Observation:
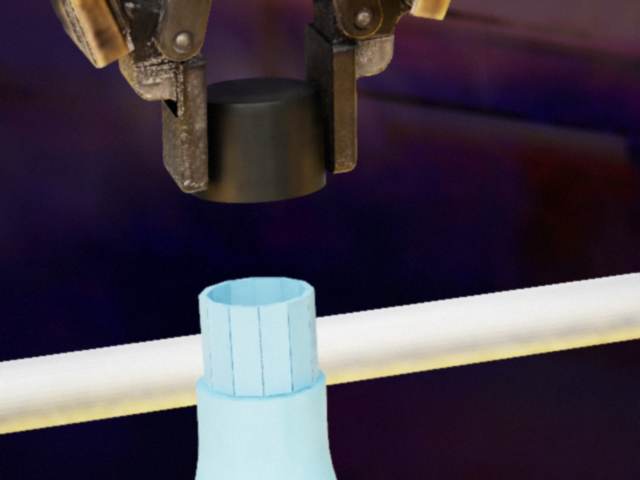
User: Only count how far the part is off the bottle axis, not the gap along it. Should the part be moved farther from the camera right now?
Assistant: No

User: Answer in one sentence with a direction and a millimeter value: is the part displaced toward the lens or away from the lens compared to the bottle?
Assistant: It is displaced 4 mm away from the lens.

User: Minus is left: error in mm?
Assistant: 2 mm

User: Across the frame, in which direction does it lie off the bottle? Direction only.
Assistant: right
